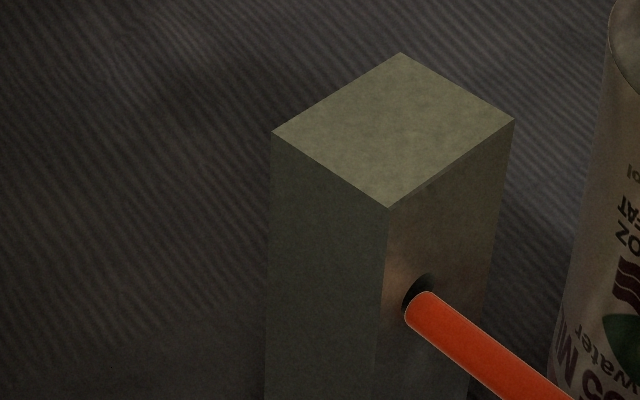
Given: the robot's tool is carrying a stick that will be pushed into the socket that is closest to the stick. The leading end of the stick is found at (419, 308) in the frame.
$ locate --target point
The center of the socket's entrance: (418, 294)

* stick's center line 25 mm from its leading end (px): (507, 375)
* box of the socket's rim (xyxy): [401, 272, 435, 316]
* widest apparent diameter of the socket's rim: 52 px
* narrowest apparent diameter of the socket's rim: 21 px
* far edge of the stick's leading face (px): (428, 314)
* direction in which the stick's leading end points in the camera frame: [-0.62, -0.46, 0.63]
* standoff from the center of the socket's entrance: 2 mm
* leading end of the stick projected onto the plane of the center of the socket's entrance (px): (412, 303)
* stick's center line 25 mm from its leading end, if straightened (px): (517, 376)

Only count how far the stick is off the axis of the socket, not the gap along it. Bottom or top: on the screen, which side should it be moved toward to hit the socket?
top

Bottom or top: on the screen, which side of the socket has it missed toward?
bottom

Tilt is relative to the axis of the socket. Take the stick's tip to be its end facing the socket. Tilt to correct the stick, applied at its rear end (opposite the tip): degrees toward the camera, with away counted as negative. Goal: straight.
-10°

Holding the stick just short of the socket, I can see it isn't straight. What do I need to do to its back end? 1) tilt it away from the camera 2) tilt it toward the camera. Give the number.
1
